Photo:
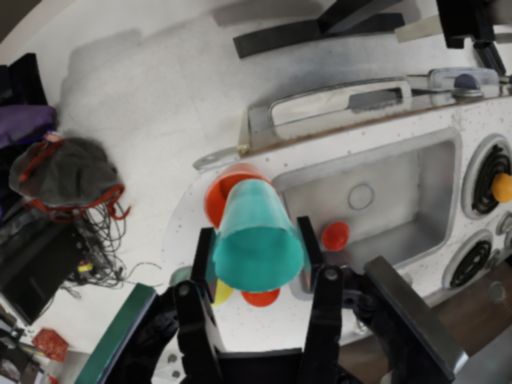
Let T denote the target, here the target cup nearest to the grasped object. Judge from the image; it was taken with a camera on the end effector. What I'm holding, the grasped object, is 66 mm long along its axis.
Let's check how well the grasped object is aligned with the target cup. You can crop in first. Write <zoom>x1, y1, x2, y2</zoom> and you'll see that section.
<zoom>180, 130, 330, 280</zoom>
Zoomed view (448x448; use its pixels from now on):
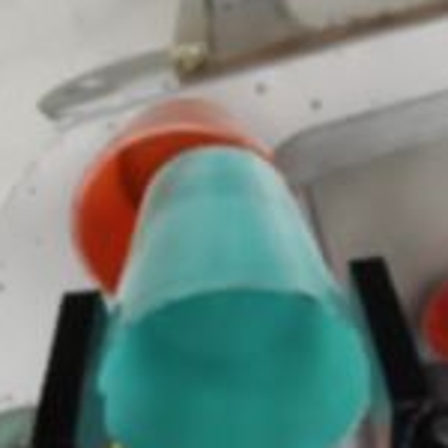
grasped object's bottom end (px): [216, 211]
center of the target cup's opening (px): [184, 231]
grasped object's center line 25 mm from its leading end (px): [221, 267]
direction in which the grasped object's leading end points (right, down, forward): [-0.06, -0.45, 0.89]
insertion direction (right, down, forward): [-0.04, -0.41, 0.91]
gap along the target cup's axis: 1.1 mm
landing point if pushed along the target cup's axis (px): [216, 209]

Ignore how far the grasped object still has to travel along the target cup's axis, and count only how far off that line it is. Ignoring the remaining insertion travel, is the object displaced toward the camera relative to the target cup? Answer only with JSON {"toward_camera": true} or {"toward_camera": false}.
{"toward_camera": true}

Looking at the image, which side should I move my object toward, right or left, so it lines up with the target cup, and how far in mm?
Left, 8.2 mm

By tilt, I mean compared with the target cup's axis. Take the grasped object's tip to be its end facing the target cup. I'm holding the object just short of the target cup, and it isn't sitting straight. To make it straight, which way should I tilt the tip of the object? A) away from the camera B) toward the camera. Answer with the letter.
A
